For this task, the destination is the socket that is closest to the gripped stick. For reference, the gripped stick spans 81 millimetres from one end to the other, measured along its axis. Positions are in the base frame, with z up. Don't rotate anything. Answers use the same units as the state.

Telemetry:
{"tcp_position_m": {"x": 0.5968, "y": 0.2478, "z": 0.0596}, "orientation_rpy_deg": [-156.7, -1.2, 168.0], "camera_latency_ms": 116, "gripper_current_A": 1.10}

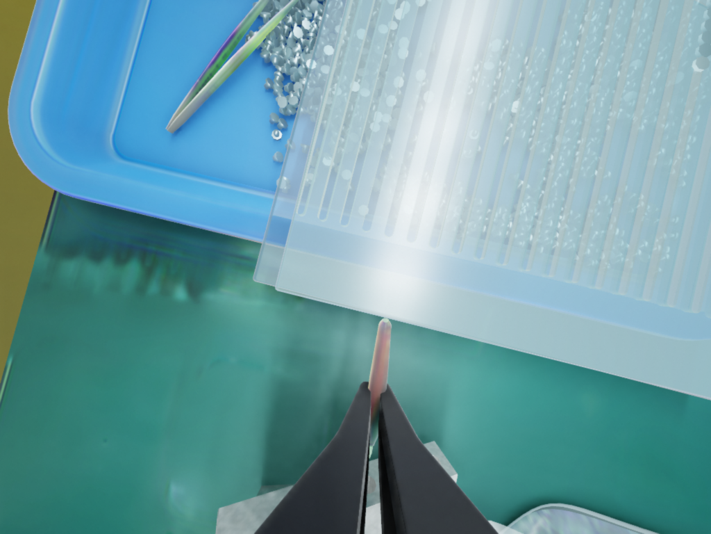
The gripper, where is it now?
{"x": 0.5968, "y": 0.2478, "z": 0.0596}
